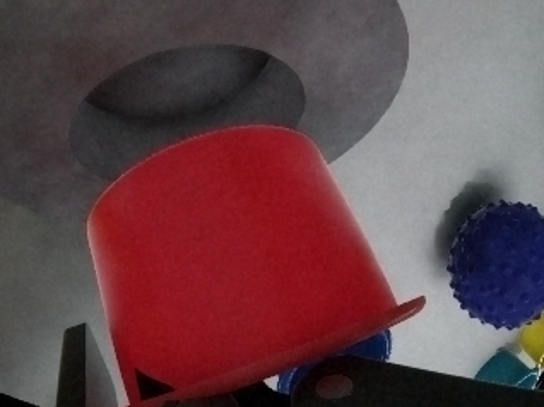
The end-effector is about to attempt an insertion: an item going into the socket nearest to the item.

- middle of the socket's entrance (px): (190, 130)
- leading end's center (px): (204, 194)
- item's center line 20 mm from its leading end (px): (233, 272)
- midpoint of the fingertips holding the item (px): (120, 350)
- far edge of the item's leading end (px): (213, 232)
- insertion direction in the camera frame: [-0.20, -0.93, 0.32]
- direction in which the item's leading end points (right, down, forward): [-0.31, -0.89, 0.32]

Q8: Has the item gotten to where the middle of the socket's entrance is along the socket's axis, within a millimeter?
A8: no
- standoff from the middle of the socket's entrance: 18.1 mm
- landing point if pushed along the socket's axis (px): (189, 131)
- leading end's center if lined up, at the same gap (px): (205, 193)
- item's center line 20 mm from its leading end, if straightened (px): (222, 275)

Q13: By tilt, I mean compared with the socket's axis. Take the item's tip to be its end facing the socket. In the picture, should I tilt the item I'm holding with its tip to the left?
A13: No

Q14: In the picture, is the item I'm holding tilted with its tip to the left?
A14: Yes

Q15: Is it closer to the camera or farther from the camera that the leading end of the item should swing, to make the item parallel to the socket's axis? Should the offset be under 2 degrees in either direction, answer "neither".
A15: neither
